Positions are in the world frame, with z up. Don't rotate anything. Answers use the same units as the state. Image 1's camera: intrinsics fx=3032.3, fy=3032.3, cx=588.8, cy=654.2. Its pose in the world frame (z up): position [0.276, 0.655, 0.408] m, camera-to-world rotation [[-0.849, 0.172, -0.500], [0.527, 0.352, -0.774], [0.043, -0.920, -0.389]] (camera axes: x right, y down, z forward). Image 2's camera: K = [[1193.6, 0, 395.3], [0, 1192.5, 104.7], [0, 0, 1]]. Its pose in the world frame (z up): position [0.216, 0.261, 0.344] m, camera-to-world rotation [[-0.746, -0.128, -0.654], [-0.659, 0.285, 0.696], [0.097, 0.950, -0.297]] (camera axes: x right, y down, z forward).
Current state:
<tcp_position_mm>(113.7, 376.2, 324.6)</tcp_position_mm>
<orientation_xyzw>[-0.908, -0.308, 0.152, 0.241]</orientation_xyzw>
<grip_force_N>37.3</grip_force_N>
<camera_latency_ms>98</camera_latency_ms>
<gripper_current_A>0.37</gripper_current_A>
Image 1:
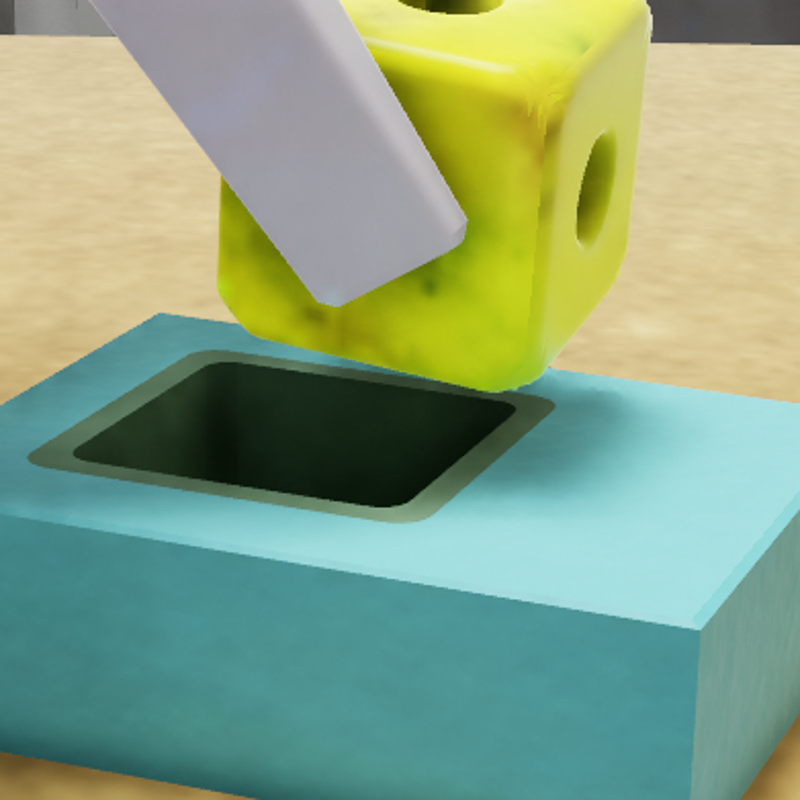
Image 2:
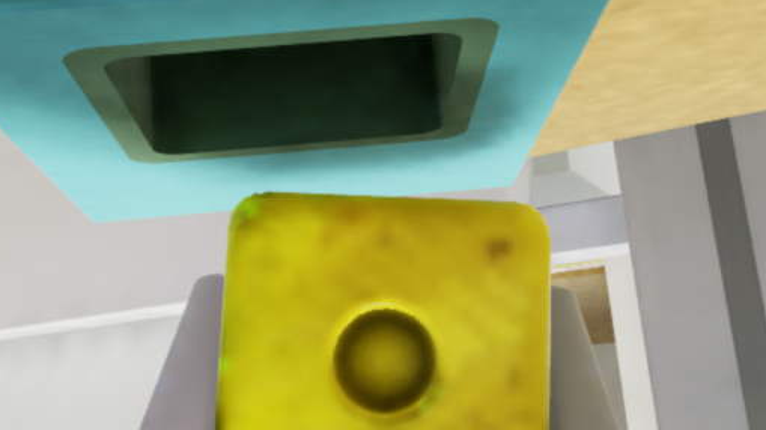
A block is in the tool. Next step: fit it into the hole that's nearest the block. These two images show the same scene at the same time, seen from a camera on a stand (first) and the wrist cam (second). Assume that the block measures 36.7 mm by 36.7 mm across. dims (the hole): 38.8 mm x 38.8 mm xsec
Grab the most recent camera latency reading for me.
98 ms
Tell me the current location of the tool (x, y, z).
(113.7, 376.2, 324.6)
